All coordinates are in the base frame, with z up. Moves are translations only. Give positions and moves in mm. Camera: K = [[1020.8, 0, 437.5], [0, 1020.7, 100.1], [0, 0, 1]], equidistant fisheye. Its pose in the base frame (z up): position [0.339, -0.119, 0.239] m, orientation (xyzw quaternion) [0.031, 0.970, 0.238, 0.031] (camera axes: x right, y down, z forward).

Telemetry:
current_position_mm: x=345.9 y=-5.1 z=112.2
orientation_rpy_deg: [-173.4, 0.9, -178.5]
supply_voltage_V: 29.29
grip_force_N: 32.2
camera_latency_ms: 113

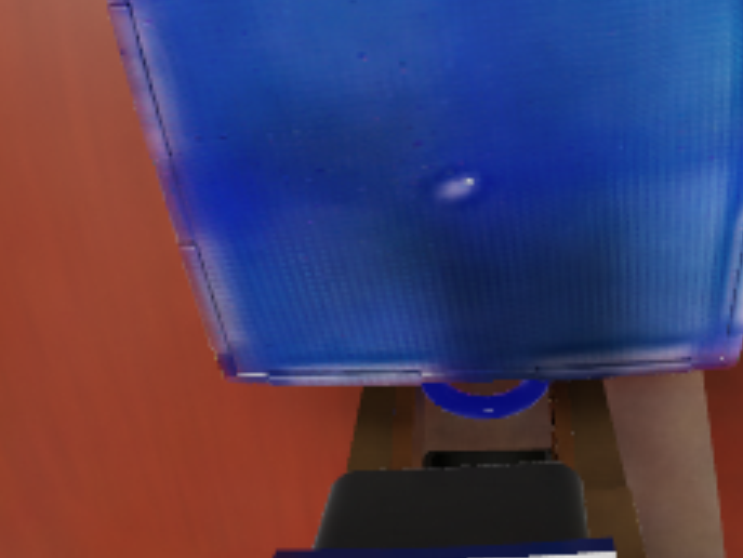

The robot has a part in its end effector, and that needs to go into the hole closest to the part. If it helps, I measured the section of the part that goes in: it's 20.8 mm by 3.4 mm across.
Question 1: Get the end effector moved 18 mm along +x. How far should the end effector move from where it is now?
x=18.0 y=0.0 z=0.0
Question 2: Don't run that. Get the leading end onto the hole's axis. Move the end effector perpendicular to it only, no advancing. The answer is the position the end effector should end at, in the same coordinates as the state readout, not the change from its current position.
x=345.7 y=-4.6 z=113.8
